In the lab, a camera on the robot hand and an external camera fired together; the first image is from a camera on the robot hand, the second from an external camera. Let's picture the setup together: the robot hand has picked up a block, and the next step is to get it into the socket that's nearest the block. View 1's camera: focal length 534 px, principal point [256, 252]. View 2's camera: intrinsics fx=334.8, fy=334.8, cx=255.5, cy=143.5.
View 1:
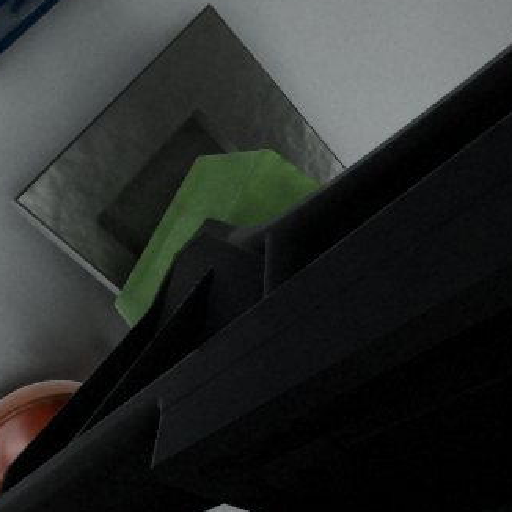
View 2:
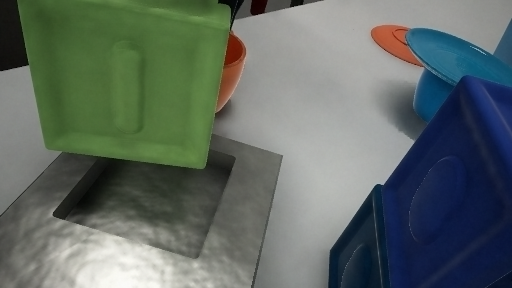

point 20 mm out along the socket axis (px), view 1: [227, 212]
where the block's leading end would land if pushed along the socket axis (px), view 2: [145, 152]
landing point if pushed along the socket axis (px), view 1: [202, 264]
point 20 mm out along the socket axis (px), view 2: [157, 148]
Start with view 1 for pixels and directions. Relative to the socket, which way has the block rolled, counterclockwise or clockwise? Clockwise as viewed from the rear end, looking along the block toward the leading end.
counterclockwise
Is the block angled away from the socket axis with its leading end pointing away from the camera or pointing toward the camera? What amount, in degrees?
4° away
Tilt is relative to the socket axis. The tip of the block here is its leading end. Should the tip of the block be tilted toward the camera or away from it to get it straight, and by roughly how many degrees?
Toward the camera, 4°
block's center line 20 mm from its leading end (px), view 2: [145, 76]
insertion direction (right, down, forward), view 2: [-0.21, 0.71, 0.67]
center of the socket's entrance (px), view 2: [157, 182]
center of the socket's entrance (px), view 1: [203, 214]
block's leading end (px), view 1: [224, 267]
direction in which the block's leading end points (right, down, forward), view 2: [-0.21, 0.79, 0.57]
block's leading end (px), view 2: [144, 120]
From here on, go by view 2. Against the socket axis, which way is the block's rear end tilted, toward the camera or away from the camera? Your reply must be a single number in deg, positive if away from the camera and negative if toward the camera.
+7
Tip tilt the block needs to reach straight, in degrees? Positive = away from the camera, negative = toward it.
+7°
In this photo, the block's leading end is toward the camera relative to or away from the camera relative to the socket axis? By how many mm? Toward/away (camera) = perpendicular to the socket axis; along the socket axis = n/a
17.4 mm away
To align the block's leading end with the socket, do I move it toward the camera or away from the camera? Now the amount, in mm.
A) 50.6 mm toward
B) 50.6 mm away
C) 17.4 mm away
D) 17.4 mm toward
D
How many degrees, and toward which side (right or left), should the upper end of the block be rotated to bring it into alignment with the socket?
2° to the left
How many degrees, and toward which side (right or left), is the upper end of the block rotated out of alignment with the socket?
2° to the right
